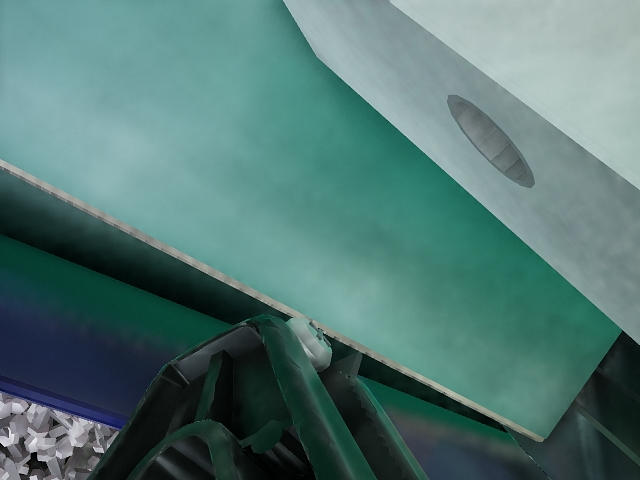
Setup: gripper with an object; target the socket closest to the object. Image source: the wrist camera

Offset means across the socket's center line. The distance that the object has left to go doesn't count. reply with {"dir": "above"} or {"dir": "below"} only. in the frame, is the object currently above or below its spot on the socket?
{"dir": "below"}
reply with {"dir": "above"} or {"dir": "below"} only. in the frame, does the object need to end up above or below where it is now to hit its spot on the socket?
{"dir": "above"}
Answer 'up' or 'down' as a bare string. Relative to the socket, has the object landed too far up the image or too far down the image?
down
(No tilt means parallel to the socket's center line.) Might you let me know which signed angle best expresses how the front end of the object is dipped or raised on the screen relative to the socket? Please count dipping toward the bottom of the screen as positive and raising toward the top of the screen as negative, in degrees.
+3°
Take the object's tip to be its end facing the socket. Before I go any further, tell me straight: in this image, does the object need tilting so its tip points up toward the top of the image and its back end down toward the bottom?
Yes
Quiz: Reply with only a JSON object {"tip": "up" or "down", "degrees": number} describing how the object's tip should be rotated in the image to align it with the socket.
{"tip": "up", "degrees": 3}
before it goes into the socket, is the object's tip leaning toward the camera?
yes
